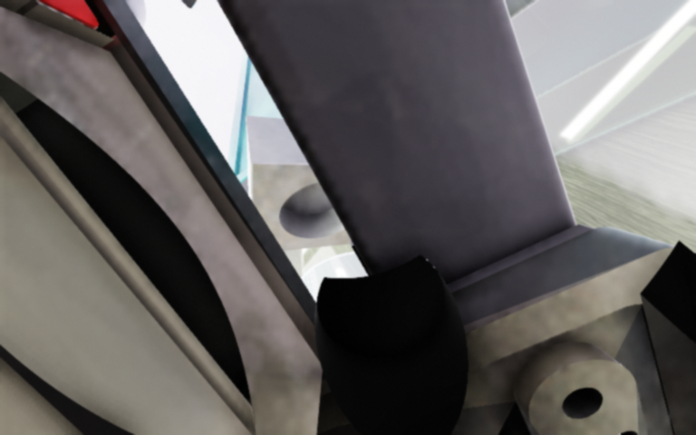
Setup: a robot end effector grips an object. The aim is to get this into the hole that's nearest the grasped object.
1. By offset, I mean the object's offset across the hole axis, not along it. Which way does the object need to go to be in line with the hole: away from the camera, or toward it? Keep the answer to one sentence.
It needs to go toward the camera.

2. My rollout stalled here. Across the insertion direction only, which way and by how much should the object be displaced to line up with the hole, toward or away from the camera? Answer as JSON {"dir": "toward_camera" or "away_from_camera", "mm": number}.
{"dir": "toward_camera", "mm": 8.7}

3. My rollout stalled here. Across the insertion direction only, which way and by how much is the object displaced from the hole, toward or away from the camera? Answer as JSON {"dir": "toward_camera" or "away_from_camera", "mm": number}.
{"dir": "away_from_camera", "mm": 8.7}
